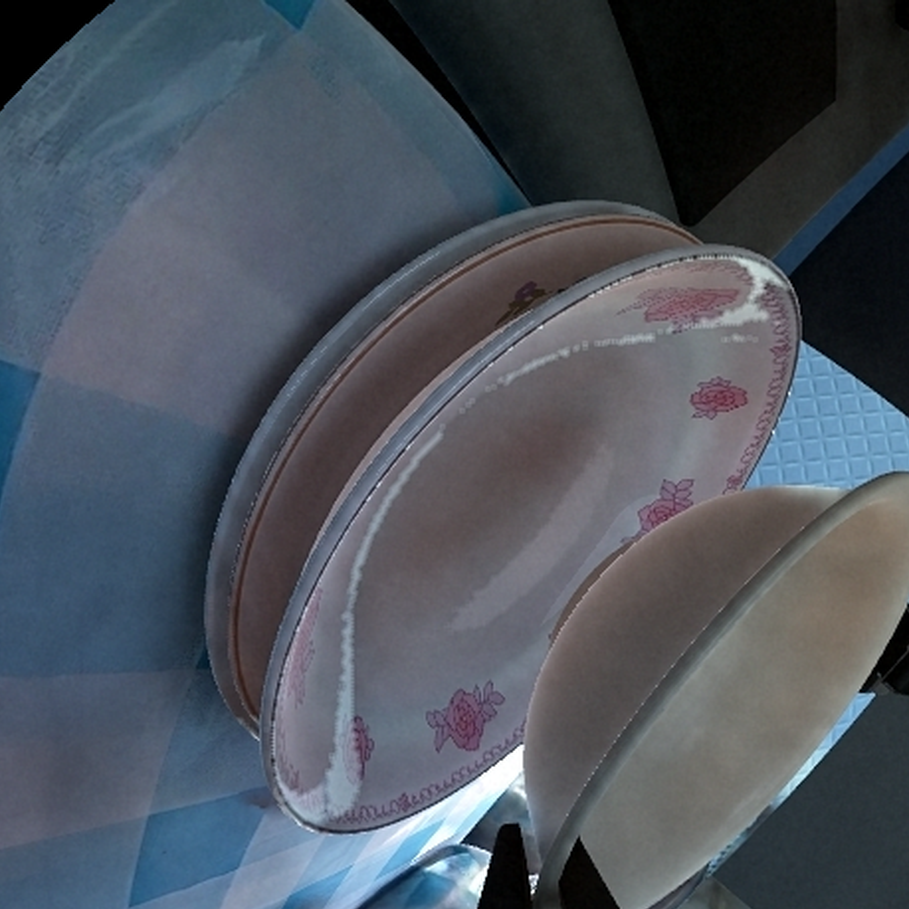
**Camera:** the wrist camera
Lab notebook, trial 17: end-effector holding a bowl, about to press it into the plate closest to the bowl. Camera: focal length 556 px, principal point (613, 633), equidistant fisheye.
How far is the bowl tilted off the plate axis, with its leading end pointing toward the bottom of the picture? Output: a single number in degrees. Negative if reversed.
+1

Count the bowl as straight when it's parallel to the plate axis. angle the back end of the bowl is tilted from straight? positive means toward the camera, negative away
+19°

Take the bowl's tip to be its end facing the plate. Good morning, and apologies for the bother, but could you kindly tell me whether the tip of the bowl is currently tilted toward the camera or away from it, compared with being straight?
Away

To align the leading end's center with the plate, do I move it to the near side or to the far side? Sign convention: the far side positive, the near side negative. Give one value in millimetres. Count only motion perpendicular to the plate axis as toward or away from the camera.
+10

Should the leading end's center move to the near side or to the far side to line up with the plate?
Far side
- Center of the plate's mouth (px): (583, 591)
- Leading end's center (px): (631, 622)
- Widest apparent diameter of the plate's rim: 703 px
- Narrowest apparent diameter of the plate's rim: 284 px
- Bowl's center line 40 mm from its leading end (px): (762, 731)
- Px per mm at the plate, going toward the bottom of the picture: 3.9
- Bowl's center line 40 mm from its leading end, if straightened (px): (762, 736)
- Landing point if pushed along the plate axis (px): (579, 577)
